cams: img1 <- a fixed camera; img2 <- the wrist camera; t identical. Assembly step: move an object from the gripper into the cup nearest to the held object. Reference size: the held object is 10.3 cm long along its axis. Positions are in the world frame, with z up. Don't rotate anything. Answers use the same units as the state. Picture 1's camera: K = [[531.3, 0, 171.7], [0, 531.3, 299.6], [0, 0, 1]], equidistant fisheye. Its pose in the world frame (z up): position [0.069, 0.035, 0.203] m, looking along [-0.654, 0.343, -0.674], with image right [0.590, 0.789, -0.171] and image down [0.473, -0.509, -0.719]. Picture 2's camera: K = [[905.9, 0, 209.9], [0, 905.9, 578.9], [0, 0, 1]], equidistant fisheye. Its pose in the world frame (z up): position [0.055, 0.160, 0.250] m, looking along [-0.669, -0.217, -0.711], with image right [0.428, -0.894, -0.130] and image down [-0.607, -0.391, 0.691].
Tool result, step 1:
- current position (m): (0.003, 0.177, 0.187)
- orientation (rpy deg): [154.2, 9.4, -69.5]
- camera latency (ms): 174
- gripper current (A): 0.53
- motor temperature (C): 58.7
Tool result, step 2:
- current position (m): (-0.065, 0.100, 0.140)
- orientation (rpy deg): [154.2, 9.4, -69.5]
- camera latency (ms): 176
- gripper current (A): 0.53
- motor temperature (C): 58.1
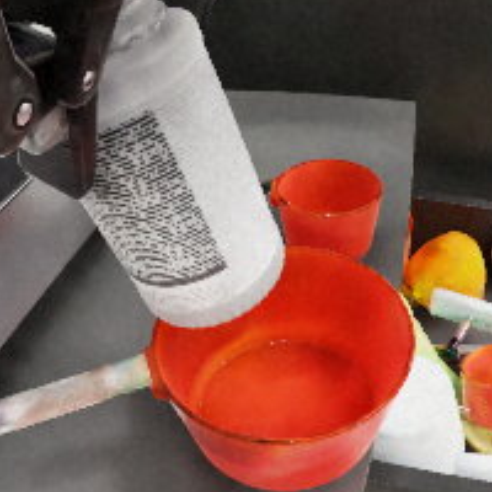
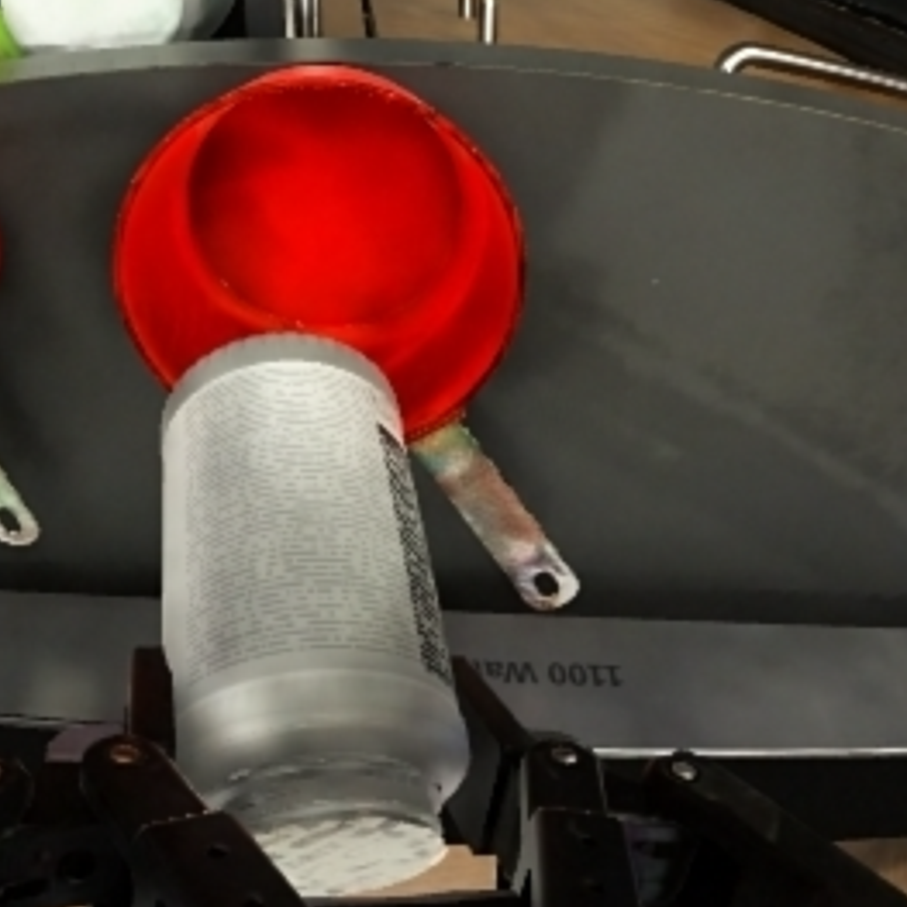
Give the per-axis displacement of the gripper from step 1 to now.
(-0.068, -0.077, -0.047)

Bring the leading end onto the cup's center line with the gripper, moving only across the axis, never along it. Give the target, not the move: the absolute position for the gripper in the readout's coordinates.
(-0.038, 0.106, 0.140)
